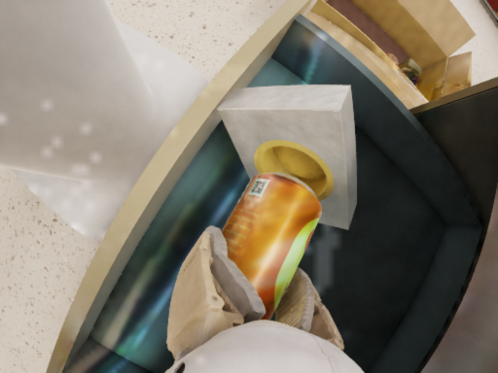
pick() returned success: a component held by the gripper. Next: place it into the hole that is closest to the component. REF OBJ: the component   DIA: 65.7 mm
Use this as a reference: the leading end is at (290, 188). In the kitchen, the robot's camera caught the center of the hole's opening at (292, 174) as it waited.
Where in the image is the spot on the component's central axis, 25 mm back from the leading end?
(277, 213)
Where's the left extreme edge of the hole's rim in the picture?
(260, 157)
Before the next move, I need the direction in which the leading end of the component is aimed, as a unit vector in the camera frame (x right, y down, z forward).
[0.47, -0.82, 0.32]
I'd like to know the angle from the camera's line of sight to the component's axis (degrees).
67
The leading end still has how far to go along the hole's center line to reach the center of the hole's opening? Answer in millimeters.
20 mm
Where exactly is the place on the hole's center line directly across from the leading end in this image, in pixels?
(283, 190)
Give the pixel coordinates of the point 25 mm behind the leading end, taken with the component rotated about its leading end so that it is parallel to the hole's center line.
(277, 211)
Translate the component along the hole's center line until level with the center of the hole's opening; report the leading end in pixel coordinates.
(298, 172)
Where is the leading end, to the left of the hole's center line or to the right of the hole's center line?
right
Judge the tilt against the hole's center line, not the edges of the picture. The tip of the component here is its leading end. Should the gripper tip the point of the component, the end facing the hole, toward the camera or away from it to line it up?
Away from it
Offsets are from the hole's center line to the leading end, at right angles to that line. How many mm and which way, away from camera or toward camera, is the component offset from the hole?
7 mm toward the camera.
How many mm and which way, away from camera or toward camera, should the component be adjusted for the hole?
7 mm away from the camera.
